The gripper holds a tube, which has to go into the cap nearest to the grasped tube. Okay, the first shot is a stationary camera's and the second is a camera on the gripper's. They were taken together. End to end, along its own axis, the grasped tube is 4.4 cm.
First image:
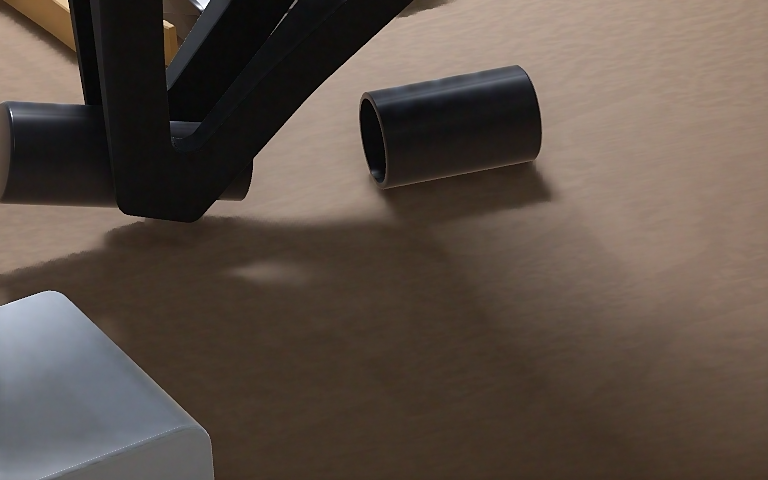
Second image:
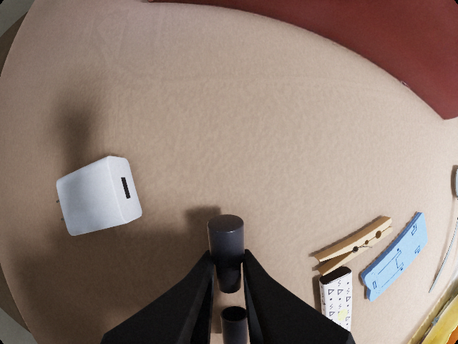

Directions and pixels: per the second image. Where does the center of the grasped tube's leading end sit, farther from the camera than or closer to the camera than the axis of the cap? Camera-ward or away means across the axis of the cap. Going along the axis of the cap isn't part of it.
closer
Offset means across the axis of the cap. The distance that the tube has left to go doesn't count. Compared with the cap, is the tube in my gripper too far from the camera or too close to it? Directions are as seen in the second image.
It's too close to the camera.
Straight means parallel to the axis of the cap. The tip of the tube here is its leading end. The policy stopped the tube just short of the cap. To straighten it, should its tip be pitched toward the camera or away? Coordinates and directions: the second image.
Its tip should be pitched toward the camera.
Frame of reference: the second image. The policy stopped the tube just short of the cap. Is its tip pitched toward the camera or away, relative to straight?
Its tip is pitched away from the camera.
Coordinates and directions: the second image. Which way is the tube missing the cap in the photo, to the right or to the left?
It's missing it to the left.
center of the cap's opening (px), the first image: (372, 140)
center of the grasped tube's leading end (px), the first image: (241, 162)
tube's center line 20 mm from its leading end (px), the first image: (131, 157)
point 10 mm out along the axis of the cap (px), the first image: (319, 150)
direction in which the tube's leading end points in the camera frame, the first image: [0.93, 0.03, 0.36]
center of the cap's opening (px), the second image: (234, 313)
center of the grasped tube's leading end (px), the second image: (229, 285)
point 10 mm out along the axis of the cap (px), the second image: (233, 302)
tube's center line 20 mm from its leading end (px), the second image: (227, 260)
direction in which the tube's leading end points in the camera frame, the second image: [0.04, 0.97, 0.24]
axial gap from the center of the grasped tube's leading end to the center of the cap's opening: 24.9 mm
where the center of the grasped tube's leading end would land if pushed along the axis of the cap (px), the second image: (231, 315)
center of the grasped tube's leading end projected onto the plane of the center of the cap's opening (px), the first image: (375, 137)
